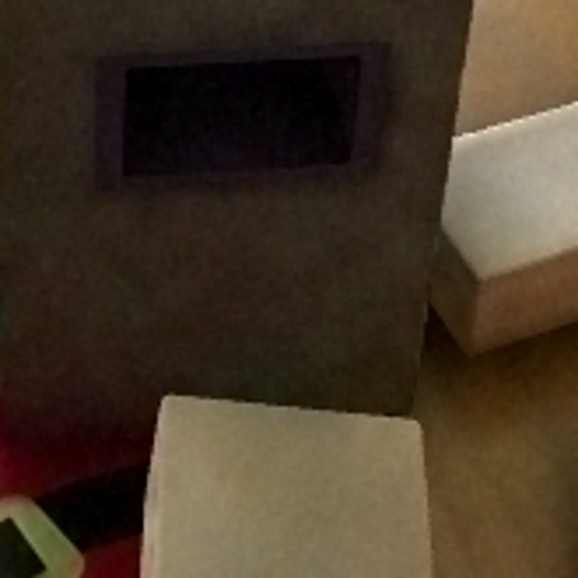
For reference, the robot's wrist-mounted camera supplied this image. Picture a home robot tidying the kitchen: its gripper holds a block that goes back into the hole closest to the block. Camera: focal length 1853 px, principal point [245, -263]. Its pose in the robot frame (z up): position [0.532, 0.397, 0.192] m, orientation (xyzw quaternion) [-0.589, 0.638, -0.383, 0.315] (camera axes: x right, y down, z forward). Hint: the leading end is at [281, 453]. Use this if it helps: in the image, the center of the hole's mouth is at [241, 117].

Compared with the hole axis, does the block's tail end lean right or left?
left
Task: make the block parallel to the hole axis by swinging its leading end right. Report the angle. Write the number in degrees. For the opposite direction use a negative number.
-9
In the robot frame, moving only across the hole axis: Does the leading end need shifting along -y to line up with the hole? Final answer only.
yes
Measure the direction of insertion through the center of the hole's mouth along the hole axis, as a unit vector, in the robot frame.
[1.00, 0.04, 0.00]
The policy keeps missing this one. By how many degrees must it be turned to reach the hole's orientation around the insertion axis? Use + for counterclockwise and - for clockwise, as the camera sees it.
5°
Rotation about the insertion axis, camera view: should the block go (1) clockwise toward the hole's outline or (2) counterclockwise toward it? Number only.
2
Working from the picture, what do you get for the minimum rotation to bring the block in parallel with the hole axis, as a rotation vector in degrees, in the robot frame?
[0, 1, 9]
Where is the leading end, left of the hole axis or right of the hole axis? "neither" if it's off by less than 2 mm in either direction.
left
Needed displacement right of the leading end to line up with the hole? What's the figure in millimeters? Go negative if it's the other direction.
2.8
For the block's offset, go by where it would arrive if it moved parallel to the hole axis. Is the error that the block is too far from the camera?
Yes
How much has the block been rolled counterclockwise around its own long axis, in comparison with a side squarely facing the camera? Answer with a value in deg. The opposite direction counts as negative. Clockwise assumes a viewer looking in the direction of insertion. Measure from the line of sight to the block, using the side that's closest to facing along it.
-9
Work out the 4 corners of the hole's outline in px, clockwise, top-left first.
[125, 68], [362, 55], [350, 163], [122, 178]
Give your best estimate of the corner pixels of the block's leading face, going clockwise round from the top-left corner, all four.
[162, 389], [422, 416], [394, 513], [145, 488]
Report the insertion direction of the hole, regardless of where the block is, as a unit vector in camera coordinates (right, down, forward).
[-0.15, -0.51, 0.85]
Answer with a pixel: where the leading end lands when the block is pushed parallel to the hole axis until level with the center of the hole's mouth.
[227, 175]
